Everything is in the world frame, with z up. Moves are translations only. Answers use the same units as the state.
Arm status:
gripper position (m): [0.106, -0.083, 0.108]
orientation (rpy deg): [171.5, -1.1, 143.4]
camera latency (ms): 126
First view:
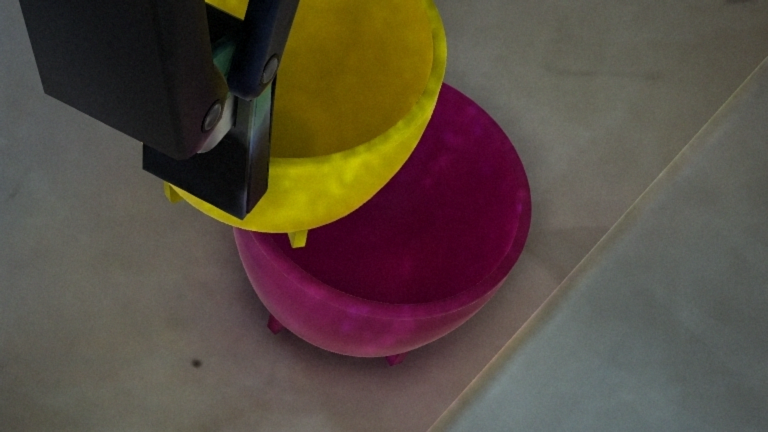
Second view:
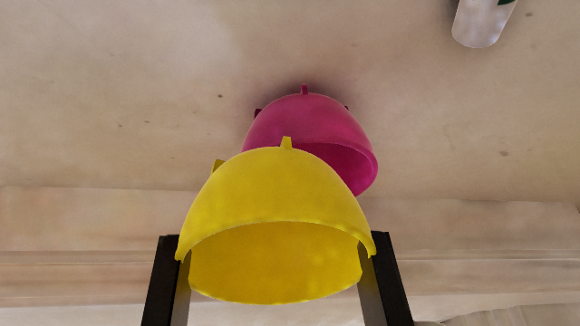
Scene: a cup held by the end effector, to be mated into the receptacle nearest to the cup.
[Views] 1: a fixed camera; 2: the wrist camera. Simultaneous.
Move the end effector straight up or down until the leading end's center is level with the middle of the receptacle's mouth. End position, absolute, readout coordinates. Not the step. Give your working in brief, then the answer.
Now at [0.106, -0.083, 0.108]
Move by [0.000, 0.000, -0.010]
x: 0.106 + 0.000 = 0.106
y: -0.083 + 0.000 = -0.083
z: 0.108 - 0.010 = 0.098
So: [0.106, -0.083, 0.098]
